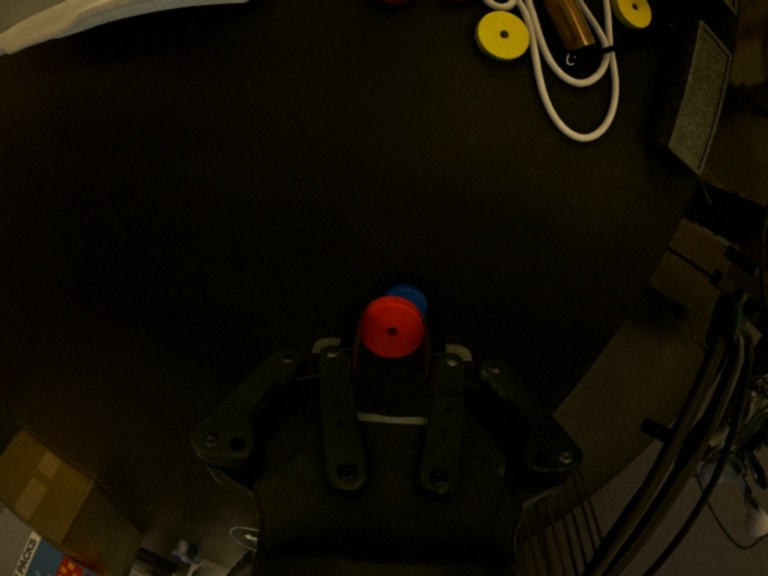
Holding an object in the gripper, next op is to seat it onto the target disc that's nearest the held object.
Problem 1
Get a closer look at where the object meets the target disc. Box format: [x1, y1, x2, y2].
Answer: [300, 160, 510, 370]
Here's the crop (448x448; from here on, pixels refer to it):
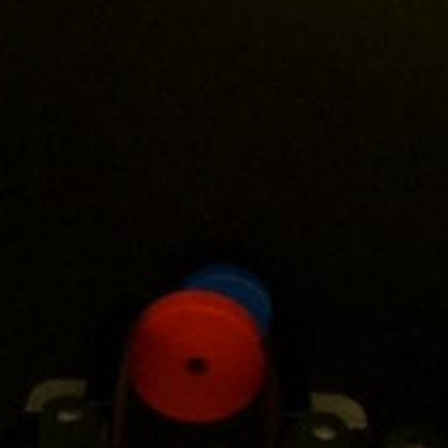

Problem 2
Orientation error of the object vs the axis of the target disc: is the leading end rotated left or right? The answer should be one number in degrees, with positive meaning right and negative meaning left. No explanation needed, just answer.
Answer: 0

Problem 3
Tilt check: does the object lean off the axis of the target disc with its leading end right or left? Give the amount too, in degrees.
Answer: 0°

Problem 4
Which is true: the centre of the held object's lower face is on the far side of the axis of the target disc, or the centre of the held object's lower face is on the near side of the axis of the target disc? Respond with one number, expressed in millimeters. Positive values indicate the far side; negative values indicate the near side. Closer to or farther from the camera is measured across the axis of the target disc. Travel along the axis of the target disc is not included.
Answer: -27.6

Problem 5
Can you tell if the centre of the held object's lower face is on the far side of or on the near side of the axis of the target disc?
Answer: Near side

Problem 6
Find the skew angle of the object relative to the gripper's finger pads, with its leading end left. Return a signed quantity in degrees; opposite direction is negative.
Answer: 0
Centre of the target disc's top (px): [222, 318]
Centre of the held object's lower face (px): [196, 347]
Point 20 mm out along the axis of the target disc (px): [223, 350]
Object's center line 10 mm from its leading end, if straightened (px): [196, 369]
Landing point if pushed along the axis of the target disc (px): [198, 248]
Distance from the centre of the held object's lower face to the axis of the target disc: 28.7 mm
